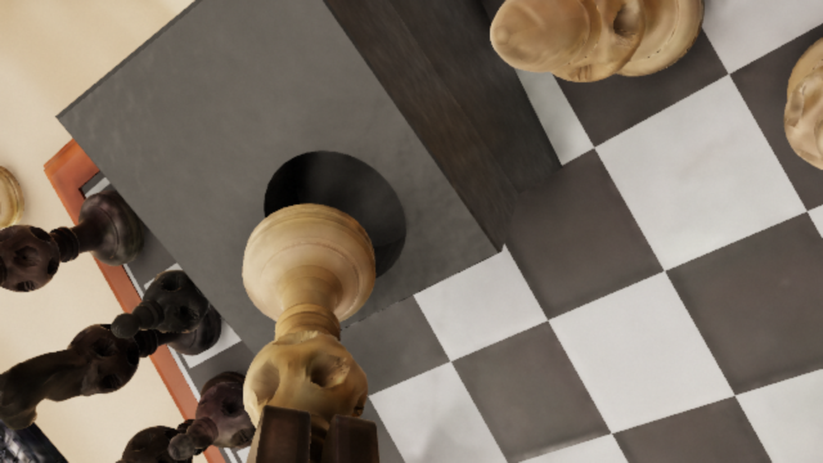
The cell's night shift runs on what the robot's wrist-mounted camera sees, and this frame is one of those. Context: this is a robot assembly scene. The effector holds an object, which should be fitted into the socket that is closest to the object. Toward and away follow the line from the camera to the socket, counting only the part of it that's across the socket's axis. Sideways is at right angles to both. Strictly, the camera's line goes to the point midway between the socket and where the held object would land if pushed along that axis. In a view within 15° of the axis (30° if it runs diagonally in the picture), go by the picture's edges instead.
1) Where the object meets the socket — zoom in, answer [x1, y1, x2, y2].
[40, 63, 440, 463]
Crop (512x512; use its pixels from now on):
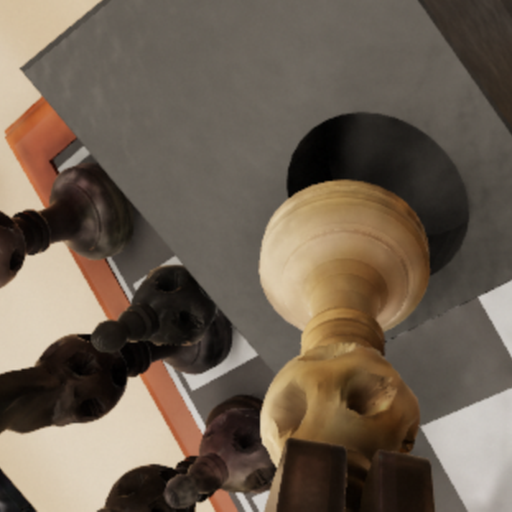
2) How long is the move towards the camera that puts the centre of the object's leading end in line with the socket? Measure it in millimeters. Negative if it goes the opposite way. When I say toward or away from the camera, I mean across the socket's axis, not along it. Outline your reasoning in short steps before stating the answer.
Leading end at (346, 249), socket at (376, 201)
Gap along the axis ≈ 9.1 mm
Pushed straight in, it lands at (363, 225)
Its miss has a component of 26.2 px further from the camera
Scale that way ≈ 4.64 px/mm
Offset = 26.2 / 4.64 = 5.6 mm
Final answer: 5.6
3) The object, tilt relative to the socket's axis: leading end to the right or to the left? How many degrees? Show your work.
Leading end at (346, 249)
30 mm back along its center line: (341, 358)
If it were straight, that would be at (274, 349)
The difference has a component of 59.5 px to the right
At about 6.81 px/mm, that's 59.5 / 6.81 = 8.7 mm
Its rear end leans asin(8.7 / 30) = 17° that way, so its leading end points to the left
Final answer: Left, 17°
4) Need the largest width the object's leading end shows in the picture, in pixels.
165 px
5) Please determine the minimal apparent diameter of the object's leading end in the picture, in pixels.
138 px
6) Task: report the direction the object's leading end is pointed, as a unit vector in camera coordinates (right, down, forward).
[-0.09, -0.50, 0.86]
